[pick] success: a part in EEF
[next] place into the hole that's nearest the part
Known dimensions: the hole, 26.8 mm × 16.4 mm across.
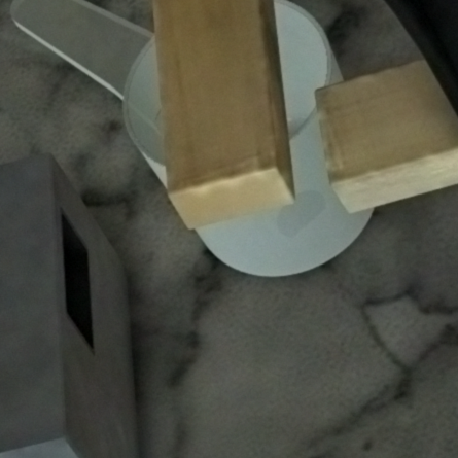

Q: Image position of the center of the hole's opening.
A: (77, 280)
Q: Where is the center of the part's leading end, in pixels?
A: (330, 151)
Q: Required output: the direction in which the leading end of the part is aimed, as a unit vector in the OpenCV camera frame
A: [-0.92, 0.27, 0.26]
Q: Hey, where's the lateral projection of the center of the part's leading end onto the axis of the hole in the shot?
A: (351, 211)
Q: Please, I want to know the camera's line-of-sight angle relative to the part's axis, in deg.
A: 79°
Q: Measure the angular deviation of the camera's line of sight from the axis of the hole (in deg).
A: 75°
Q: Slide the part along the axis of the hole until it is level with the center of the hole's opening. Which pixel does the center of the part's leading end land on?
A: (54, 223)
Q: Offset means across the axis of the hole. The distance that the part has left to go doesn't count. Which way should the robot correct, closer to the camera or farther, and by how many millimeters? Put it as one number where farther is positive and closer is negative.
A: +6.4 mm
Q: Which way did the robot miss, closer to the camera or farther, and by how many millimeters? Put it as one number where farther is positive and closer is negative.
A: -6.4 mm
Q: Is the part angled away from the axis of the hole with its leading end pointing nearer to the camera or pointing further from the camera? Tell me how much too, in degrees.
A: further, 1°
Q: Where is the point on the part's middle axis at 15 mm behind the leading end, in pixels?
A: (397, 132)
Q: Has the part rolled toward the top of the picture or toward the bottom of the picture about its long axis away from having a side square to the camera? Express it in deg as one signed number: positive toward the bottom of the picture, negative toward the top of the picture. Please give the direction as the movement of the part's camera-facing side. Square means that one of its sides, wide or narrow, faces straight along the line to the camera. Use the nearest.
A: -31
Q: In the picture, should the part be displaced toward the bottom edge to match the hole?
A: Yes
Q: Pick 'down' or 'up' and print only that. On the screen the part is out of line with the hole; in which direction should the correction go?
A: down
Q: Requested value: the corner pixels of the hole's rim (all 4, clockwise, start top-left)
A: (61, 211), (87, 250), (93, 350), (66, 312)
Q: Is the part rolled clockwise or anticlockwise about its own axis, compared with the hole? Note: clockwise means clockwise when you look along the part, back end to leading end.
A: anticlockwise
